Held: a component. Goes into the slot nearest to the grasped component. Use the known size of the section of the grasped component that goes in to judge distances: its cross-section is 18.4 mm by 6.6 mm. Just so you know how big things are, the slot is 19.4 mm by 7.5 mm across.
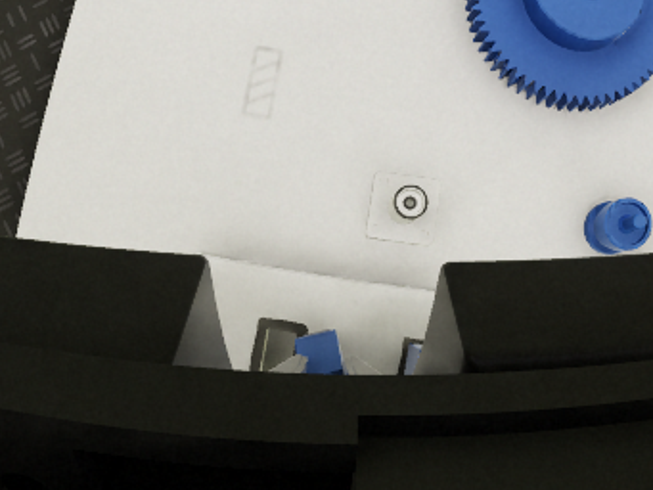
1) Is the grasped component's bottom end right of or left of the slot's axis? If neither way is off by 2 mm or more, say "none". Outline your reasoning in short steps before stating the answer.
Leading end at [326, 367], slot at [275, 368]
Gap along the axis ≈ 1.3 mm
Pushed straight in, it lands at [325, 366]
Its miss has a component of 50.6 px right
Scale that way ≈ 4.16 px/mm
Offset = 50.6 / 4.16 = 12.2 mm
Answer: Right
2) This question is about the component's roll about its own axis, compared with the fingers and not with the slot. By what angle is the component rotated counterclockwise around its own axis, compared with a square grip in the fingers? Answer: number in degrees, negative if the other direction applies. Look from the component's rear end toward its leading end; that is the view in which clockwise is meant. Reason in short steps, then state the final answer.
Across its leading end, its midline runs from [312, 370] to [339, 363]
Square in the fingers, that would run from [312, 366] to [339, 367]
So it's rolled about 15° counterclockwise
Answer: 15
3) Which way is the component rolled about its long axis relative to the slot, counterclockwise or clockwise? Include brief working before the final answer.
Across its leading end, its midline runs from [312, 370] to [339, 363]
Matched to the slot, that would run from [312, 365] to [339, 369]
So it's rolled about 23° counterclockwise
Answer: Counterclockwise
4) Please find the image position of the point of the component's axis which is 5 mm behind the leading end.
[326, 371]
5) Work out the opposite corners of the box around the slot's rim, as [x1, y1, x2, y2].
[253, 327, 297, 408]
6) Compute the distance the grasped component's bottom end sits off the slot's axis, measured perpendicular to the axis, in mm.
12.2
